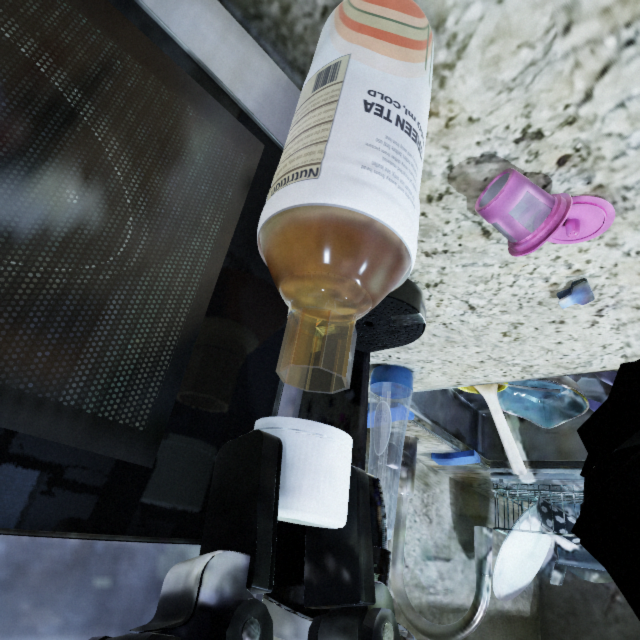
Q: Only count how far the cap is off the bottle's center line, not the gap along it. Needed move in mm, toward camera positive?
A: -2.7 mm
